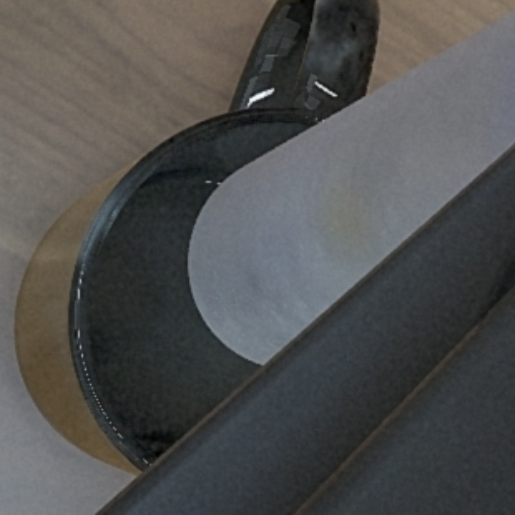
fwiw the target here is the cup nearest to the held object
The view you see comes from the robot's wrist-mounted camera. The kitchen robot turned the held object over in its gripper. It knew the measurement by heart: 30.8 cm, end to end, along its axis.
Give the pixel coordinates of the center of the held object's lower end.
[298, 258]

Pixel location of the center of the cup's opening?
[285, 299]

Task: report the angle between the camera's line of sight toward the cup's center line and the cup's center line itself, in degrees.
17°

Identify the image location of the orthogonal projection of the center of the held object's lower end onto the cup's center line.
[323, 294]

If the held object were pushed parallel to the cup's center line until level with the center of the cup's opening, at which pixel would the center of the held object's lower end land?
[261, 266]

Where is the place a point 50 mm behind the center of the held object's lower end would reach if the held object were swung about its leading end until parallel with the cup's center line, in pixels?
[384, 240]

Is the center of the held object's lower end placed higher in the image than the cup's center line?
yes

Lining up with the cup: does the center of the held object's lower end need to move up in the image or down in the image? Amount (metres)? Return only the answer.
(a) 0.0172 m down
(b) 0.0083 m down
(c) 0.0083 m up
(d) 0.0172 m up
b

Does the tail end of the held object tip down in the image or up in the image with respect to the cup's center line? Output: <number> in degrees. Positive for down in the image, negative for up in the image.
-2

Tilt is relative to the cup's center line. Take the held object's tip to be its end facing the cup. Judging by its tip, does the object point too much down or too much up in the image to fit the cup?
down

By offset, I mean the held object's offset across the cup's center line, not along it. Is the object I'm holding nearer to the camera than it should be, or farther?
It's nearer than it should be.

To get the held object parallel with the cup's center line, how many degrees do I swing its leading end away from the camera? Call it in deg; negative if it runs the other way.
+1
